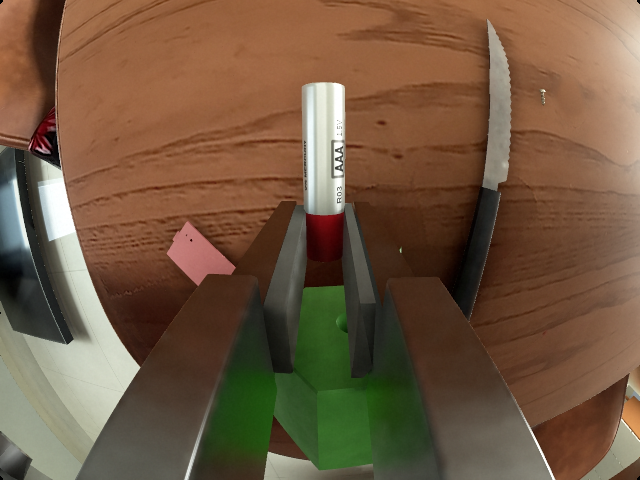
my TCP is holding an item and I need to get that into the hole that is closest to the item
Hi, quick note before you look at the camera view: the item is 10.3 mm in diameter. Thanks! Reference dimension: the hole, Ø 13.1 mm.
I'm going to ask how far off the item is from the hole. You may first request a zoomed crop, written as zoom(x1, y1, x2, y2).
zoom(190, 110, 470, 390)
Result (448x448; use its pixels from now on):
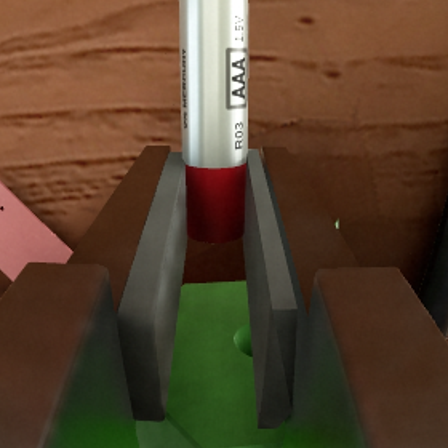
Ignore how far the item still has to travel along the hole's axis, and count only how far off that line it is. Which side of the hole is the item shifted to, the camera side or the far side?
The far side, 6.2 mm.
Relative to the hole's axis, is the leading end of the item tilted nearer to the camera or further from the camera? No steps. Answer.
further
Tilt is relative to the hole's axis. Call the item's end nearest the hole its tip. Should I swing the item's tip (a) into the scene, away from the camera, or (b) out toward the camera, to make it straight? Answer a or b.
b
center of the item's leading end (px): [215, 237]
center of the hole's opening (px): [272, 339]
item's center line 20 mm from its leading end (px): [214, 118]
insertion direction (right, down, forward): [0.01, 0.96, 0.27]
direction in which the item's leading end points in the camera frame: [0.01, 0.94, 0.35]
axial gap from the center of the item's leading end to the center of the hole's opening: 1.59 cm
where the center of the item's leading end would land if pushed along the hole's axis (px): [215, 319]
